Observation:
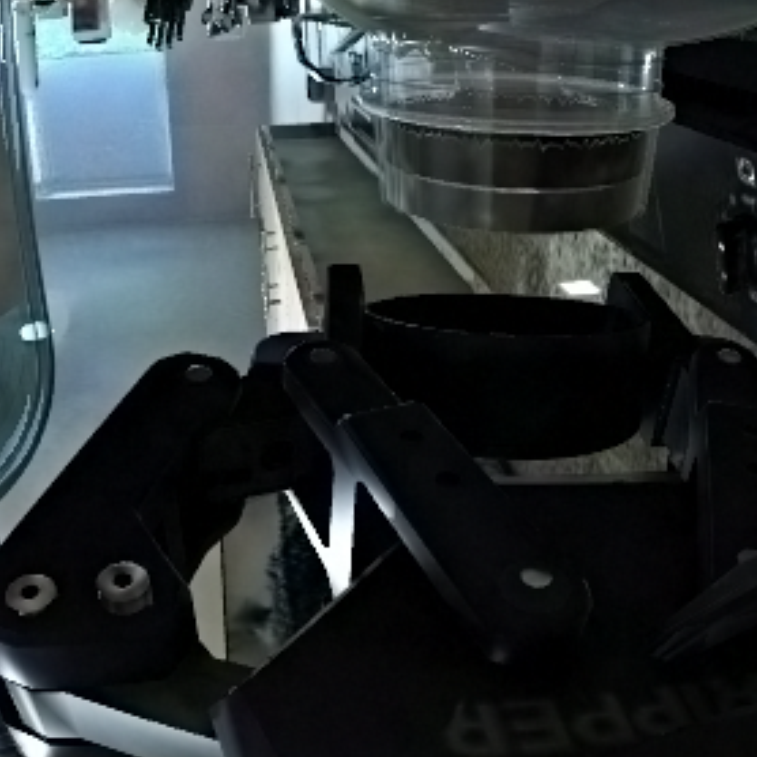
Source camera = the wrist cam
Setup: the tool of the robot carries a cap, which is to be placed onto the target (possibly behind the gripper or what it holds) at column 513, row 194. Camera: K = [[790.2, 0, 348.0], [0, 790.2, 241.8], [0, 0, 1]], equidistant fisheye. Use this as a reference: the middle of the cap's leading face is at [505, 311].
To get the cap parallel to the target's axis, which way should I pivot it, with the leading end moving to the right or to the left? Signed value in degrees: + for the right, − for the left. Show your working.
Leading end at [505, 311]
20 mm back along its center line: [498, 414]
If it were straight, that would be at [498, 403]
The difference has a component of 1.4 px to the right
At about 5.11 px/mm, that's 1.4 / 5.11 = 0.3 mm
Its back end leans asin(0.3 / 20) = 1° that way, so its leading end points to the left
So: +1
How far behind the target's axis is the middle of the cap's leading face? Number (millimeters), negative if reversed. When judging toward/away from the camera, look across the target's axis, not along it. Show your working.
Leading end at [505, 311], target at [513, 194]
Gap along the axis ≈ 21.9 mm
Pushed straight on, it lands at [511, 198]
Its miss has a component of 3.5 px toward the viewer
Scale that way ≈ 1.44 px/mm
Offset = 3.5 / 1.44 = 2.4 mm
So: -2.4
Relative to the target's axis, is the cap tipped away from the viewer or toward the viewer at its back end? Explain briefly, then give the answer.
Leading end at [505, 311]
20 mm back along its center line: [498, 414]
If it were straight, that would be at [498, 403]
The difference has a component of 13.6 px toward the viewer
At about 2.59 px/mm, that's 13.6 / 2.59 = 5.3 mm
Its back end leans asin(5.3 / 20) = 15° that way, so its leading end points away from the viewer
So: toward
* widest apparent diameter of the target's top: 266 px
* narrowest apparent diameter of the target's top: 71 px
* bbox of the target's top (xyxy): [379, 164, 645, 236]
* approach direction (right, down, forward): [-0.01, -0.95, -0.32]
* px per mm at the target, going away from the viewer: 1.4
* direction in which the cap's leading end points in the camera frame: [0.03, -1.00, -0.06]
